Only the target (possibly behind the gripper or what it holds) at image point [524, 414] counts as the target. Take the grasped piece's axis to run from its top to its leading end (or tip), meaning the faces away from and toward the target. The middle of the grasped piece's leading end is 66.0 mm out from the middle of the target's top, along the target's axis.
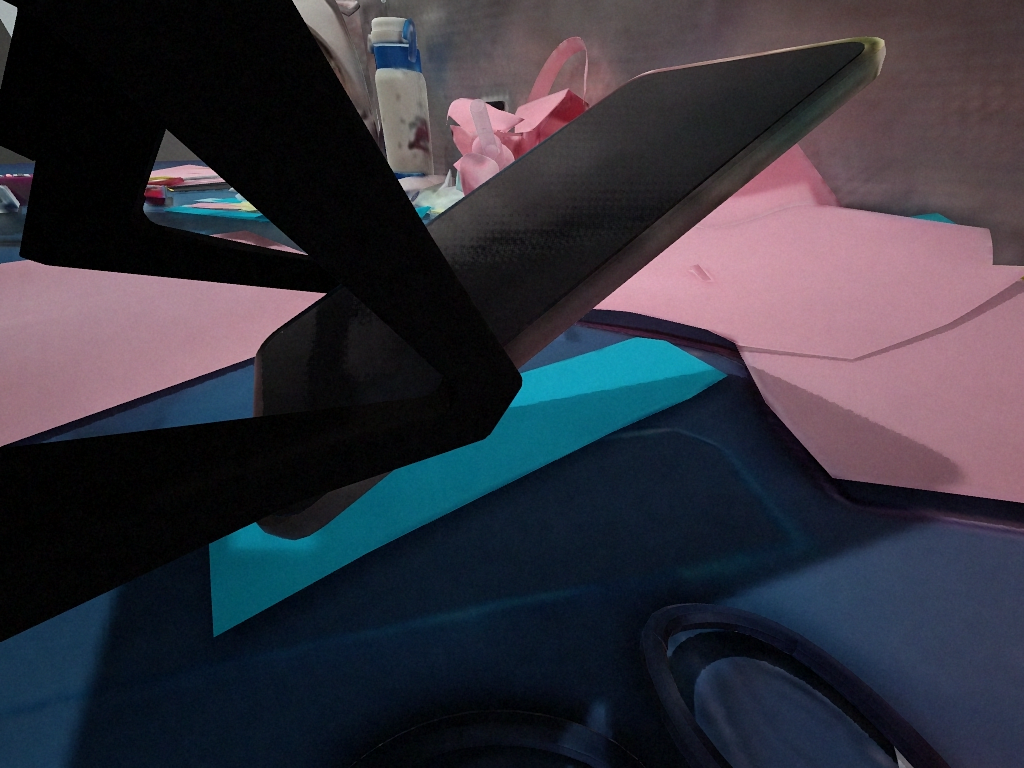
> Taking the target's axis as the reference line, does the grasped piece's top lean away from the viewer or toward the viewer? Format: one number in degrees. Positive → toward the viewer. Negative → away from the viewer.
16
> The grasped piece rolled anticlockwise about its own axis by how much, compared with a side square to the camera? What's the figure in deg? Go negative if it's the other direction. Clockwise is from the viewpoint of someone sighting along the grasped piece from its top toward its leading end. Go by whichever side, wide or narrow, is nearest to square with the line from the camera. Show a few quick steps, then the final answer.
Across its leading end, its midline runs from x=280, y=431 to x=736, y=88
Square to the camera, that would run from x=298, y=344 to x=870, y=91
So it's rolled about 27° anticlockwise
=> 27
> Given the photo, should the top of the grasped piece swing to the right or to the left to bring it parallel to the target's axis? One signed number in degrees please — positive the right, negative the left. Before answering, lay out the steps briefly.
Leading end at x=534, y=240
10 mm back along its center line: x=522, y=206
If it were straight, that would be at x=536, y=201
The difference has a component of 13.9 px to the left
At about 3.73 px/mm, that's 13.9 / 3.73 = 3.7 mm
Its top leans asin(3.7 / 10) = 22° that way, so its leading end points to the right
=> 22
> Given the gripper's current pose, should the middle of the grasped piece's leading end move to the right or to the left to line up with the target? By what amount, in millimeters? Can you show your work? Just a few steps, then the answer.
Leading end at x=534, y=240, target at x=524, y=414
Gap along the axis ≈ 66.0 mm
Pushed straight on, it lands at x=523, y=414
Its miss has a component of 0.3 px to the left
Scale that way ≈ 2.49 px/mm
Offset = 0.3 / 2.49 = 0.1 mm
=> Right, 0.1 mm
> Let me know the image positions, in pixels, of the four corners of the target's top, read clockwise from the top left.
x=213, y=470, x=644, y=330, x=734, y=375, x=193, y=645
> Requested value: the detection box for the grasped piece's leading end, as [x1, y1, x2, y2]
[274, 71, 891, 560]
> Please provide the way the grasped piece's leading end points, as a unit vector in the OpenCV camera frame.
[0.37, 0.60, 0.71]
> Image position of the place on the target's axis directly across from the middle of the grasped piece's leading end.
x=534, y=240
